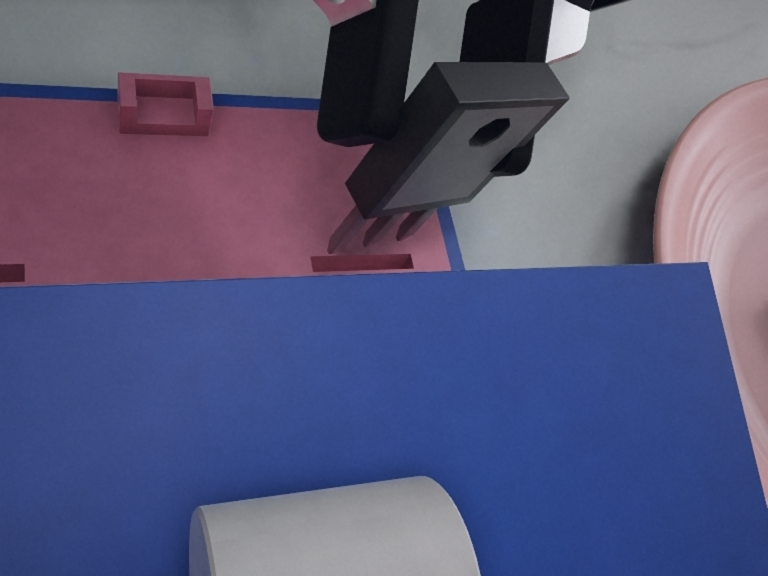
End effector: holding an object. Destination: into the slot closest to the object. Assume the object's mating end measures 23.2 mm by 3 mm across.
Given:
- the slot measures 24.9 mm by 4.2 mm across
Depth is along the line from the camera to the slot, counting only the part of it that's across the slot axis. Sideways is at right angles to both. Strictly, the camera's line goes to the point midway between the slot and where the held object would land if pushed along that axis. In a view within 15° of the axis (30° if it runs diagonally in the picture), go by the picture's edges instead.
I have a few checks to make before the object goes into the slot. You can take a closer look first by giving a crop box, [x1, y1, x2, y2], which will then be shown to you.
[180, 0, 550, 370]
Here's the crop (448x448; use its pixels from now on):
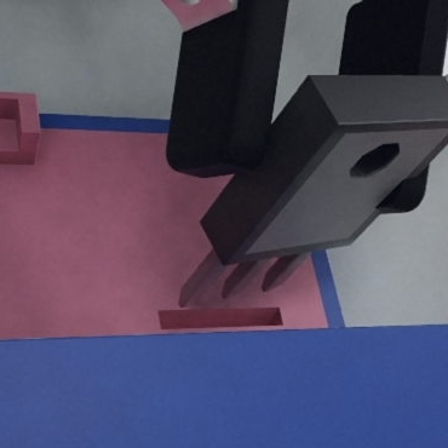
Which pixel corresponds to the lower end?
(224, 297)
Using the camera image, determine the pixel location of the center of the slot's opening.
(222, 318)
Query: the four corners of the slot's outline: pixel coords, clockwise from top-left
(157, 309), (279, 307), (283, 325), (161, 329)
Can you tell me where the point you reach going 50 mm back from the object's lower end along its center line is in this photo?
(379, 116)
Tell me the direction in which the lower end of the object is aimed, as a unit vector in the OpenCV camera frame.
[-0.48, 0.50, 0.72]
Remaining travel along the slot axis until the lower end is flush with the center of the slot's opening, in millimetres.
5.4 mm
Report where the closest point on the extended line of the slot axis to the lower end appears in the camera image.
(230, 304)
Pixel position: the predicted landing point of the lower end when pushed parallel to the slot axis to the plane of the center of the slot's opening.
(216, 310)
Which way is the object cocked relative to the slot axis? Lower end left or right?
left
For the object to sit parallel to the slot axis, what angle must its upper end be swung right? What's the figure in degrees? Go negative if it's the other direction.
-7
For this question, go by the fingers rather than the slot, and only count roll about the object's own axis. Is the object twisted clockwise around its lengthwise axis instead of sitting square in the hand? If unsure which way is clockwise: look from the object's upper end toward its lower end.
no
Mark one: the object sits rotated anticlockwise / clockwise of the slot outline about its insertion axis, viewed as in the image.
anticlockwise
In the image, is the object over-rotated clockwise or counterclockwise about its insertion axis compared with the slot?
counterclockwise
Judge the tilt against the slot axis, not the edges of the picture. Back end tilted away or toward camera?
away
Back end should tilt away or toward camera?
toward
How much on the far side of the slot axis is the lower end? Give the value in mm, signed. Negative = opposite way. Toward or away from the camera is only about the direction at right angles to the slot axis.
0.8
